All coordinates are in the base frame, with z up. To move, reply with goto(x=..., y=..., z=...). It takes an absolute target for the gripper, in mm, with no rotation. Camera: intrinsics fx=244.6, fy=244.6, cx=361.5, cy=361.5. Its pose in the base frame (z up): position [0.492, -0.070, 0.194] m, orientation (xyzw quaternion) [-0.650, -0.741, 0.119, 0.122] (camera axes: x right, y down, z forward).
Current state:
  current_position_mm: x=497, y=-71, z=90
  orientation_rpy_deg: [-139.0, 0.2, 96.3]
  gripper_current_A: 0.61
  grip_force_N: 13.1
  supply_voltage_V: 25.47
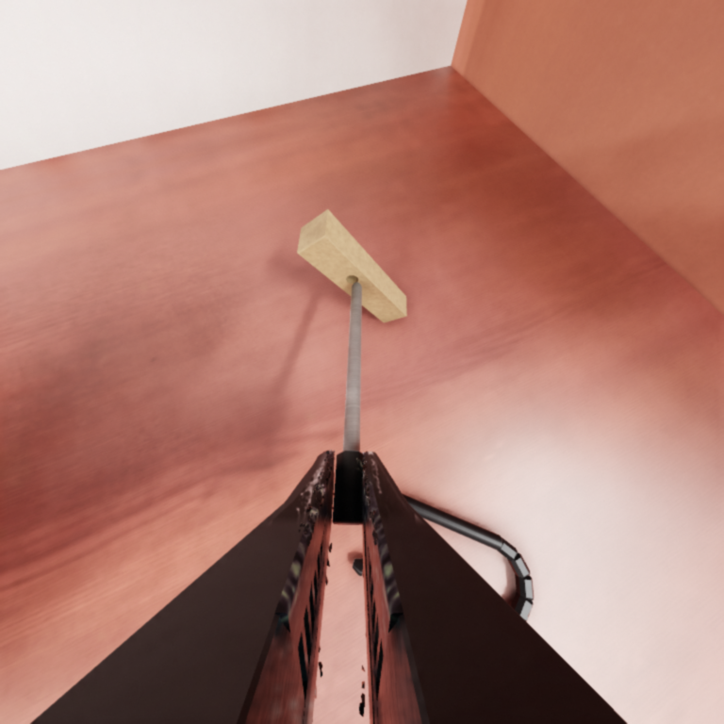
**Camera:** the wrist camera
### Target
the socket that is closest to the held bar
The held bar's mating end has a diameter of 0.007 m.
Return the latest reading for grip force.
13.1 N

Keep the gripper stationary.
goto(x=497, y=-71, z=90)
